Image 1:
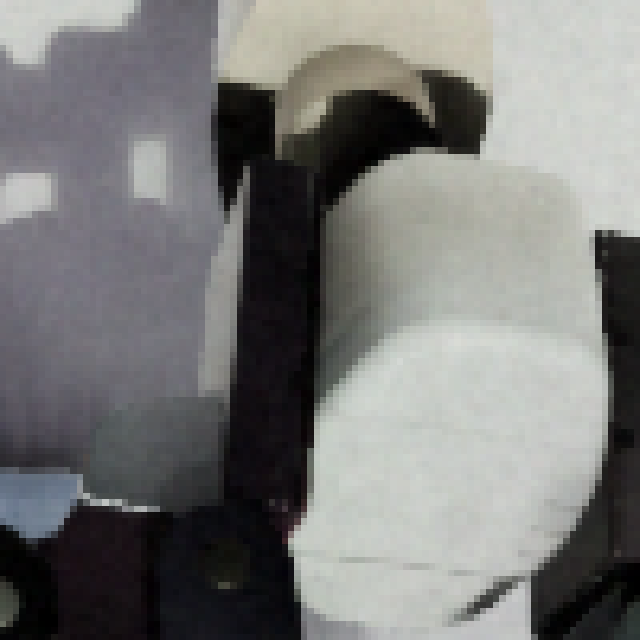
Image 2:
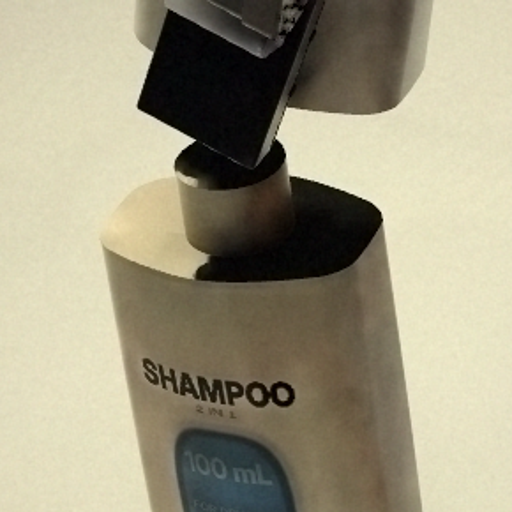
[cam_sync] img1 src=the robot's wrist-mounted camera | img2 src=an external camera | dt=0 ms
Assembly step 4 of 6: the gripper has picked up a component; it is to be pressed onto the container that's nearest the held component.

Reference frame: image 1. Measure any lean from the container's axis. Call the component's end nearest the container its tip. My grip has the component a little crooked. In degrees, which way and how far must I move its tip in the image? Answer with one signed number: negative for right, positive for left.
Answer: 5.5°
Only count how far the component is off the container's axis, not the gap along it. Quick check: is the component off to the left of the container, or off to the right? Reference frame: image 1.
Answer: It's off to the right.
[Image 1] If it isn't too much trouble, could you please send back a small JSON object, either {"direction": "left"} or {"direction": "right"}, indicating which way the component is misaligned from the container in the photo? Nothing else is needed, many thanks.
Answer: {"direction": "right"}
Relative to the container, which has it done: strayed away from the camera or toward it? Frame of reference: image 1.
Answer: away
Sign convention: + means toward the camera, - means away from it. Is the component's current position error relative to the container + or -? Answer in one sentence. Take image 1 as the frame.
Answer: The error is -.
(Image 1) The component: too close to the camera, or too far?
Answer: Too far
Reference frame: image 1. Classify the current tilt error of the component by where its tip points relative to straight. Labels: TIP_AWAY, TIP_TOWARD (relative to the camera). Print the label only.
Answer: TIP_TOWARD
